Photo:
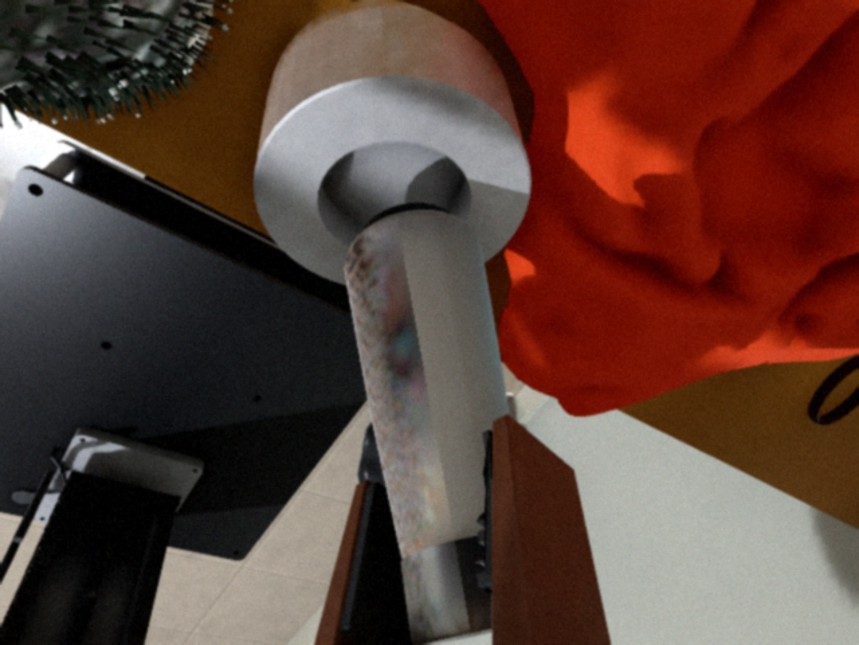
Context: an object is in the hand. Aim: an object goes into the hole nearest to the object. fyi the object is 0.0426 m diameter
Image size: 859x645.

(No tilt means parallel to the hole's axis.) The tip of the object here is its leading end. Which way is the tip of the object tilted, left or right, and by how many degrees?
Left, 5 degrees
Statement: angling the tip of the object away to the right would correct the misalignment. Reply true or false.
true
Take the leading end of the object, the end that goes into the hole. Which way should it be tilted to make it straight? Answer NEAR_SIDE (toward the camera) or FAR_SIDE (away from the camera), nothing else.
FAR_SIDE
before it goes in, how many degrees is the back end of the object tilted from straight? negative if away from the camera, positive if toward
-6°
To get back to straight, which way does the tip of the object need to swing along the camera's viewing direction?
Away from the camera
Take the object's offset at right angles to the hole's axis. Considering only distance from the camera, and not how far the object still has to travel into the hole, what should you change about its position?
Move it closer to the camera
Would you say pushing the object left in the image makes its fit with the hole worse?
No
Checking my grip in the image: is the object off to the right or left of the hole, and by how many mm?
Right, 3.7 mm
